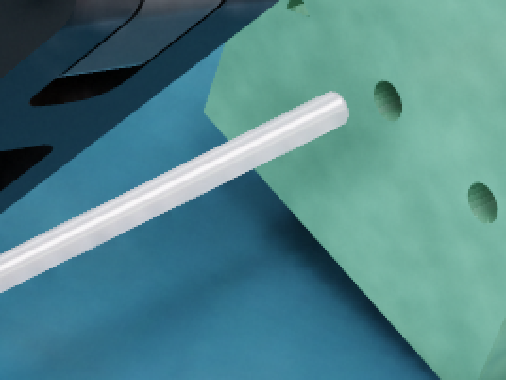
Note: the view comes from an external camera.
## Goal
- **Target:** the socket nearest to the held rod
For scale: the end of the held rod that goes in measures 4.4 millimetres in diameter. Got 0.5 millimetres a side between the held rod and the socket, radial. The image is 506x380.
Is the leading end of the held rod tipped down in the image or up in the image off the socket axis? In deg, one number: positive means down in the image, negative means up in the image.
-5
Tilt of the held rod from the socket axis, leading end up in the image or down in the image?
Up
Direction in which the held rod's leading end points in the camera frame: [0.74, -0.40, 0.54]
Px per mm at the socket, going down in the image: 8.0
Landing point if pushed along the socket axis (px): (381, 90)
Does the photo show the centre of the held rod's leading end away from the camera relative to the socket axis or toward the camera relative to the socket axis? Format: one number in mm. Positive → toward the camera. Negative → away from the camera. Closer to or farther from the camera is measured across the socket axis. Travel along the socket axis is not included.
-0.4
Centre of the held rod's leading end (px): (340, 106)
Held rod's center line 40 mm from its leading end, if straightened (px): (76, 203)
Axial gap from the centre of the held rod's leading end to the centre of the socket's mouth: 6.8 mm
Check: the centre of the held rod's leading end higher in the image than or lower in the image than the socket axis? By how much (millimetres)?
Higher, 1.5 mm
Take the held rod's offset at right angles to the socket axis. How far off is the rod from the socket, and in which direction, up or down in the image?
1.5 mm up
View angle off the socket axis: 53 degrees
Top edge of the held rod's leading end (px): (332, 89)
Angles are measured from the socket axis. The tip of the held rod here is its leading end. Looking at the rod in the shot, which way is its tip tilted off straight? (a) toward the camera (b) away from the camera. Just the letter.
a
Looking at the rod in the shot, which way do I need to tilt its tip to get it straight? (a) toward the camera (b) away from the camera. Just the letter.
b
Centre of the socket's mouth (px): (387, 101)
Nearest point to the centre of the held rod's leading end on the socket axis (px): (346, 116)
